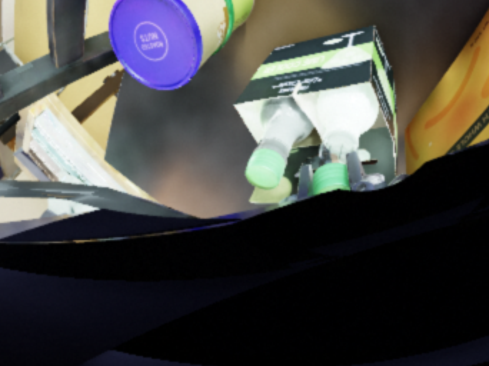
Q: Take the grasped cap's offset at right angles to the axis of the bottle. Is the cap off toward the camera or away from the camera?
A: away from the camera
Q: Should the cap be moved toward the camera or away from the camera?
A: toward the camera
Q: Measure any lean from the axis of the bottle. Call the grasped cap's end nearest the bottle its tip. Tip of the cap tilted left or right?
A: Left
